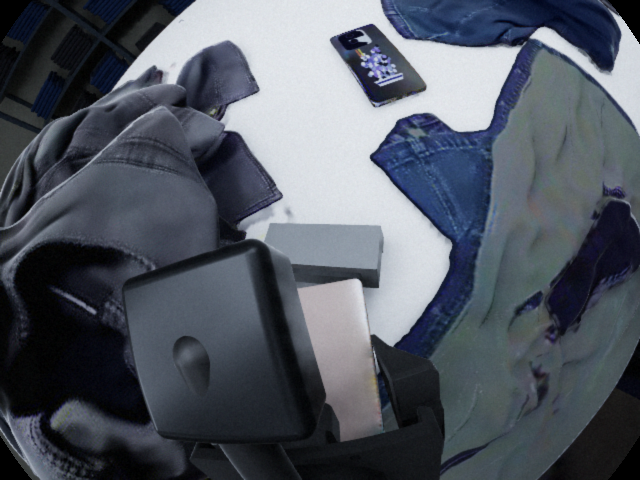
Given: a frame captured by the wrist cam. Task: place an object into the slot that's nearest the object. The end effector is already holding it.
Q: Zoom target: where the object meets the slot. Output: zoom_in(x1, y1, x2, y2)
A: zoom_in(220, 240, 410, 430)
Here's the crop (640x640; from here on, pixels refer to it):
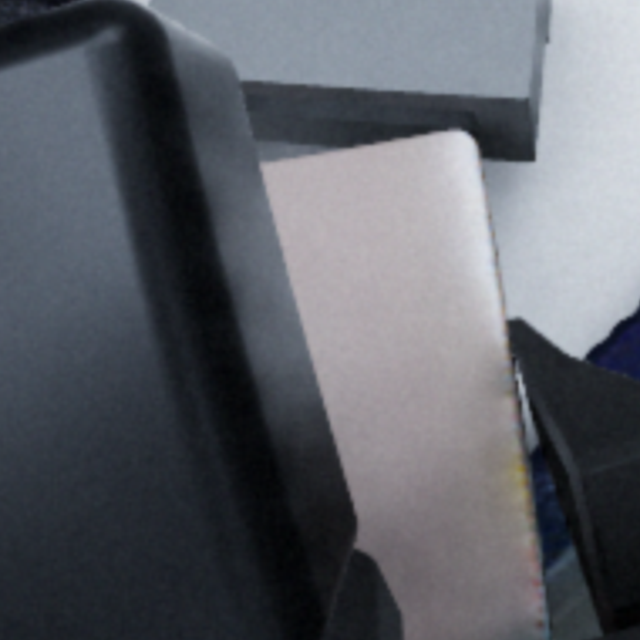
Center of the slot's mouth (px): [331, 110]
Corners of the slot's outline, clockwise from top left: [191, 89], [475, 110], [479, 129], [207, 107]
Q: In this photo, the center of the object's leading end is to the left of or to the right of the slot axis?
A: Right
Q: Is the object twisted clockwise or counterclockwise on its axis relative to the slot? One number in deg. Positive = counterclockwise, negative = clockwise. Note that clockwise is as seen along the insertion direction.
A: 0
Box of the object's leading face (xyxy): [195, 124, 469, 184]
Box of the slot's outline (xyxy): [191, 89, 479, 129]
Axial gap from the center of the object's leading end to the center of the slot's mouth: 12.5 mm
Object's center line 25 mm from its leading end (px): [340, 257]
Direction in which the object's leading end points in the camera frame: [-0.09, -0.83, 0.55]
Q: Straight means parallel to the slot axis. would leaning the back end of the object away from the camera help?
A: yes
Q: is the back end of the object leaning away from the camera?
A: no
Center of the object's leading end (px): [331, 157]
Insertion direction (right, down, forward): [0.18, -0.86, 0.47]
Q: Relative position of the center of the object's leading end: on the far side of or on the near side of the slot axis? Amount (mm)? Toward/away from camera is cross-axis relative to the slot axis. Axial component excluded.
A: Can't tell exactly from this view: somewhere between 8.0 mm to the near side and 2.0 mm to the far side. A closer look or another angle would help.
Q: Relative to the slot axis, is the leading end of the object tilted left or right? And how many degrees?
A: 15 degrees left
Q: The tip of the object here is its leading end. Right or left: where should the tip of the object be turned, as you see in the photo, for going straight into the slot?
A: right
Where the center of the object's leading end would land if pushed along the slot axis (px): [340, 109]
